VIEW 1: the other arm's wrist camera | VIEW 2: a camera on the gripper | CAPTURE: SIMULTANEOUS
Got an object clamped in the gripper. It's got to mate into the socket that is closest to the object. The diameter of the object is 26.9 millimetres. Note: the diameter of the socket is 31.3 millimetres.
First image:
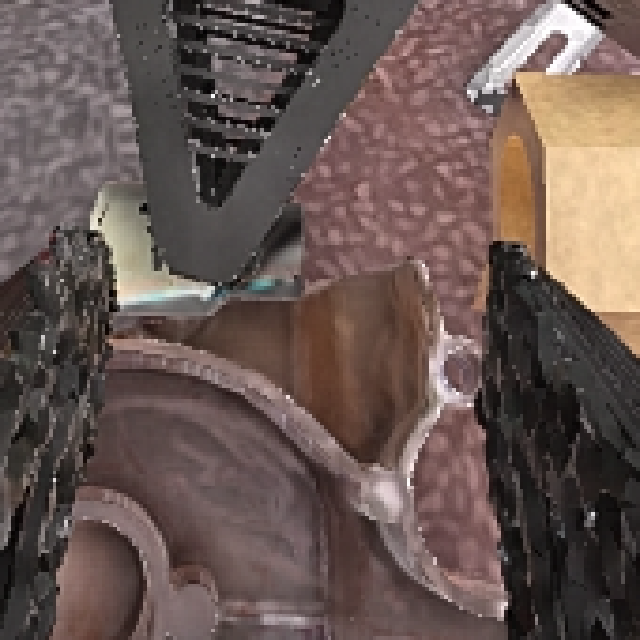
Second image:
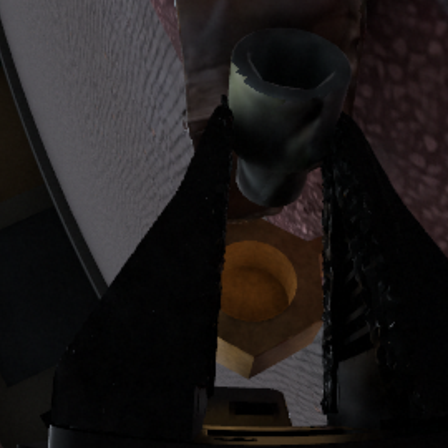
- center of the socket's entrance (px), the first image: [515, 211]
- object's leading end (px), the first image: [304, 250]
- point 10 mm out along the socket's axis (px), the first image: [466, 210]
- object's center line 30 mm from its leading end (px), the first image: [161, 247]
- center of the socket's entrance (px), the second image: [251, 279]
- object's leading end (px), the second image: [270, 180]
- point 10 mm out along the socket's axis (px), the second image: [253, 266]
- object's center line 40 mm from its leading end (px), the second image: [290, 68]
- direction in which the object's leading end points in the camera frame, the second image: [-0.15, 0.70, 0.70]
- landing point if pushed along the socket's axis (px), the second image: [257, 255]
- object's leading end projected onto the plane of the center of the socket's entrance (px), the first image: [513, 257]
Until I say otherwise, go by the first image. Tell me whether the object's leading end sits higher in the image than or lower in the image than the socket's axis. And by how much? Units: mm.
lower, 9.2 mm
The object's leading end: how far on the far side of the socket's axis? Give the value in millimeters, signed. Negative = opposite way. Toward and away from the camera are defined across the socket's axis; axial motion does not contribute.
3.4
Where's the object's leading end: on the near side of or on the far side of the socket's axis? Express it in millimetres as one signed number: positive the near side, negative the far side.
-3.4
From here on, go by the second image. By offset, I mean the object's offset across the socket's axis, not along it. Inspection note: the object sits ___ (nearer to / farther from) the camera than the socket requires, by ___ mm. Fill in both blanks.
Farther from, 9.7 mm
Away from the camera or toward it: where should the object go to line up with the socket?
Toward it
